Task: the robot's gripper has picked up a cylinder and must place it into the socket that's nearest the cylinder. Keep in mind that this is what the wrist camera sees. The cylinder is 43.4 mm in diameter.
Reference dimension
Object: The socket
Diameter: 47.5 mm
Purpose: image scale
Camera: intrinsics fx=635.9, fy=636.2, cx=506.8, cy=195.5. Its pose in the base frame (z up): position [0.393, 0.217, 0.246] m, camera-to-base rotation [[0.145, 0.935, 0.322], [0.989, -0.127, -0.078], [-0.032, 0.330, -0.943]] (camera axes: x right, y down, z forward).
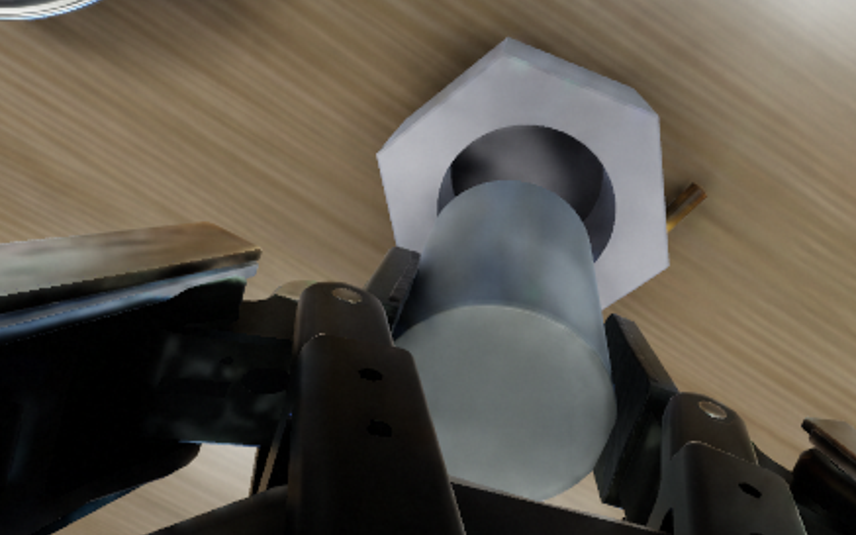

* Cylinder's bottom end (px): (508, 256)
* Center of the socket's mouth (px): (526, 212)
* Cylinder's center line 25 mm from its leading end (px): (503, 305)
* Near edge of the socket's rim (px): (530, 124)
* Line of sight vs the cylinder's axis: 26°
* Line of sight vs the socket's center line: 21°
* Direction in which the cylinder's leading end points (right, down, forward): [0.05, -0.35, 0.93]
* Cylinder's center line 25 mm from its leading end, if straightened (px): (505, 302)
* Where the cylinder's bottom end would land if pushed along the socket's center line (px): (509, 250)

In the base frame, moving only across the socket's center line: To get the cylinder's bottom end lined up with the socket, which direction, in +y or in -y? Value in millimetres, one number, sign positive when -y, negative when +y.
-6

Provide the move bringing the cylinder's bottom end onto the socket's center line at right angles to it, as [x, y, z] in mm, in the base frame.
[-10.3, 6.0, 0.0]

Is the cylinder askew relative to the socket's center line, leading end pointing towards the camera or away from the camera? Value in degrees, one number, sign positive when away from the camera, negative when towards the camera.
-1

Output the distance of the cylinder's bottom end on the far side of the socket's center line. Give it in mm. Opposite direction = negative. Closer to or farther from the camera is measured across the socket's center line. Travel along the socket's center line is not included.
11

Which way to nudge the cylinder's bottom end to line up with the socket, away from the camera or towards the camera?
Towards

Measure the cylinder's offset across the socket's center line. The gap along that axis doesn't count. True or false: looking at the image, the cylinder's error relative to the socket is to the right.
False

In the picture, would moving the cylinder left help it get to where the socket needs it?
No

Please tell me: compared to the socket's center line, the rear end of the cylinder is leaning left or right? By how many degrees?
1° left

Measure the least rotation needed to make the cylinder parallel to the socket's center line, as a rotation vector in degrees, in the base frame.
[-1, -1, 0]
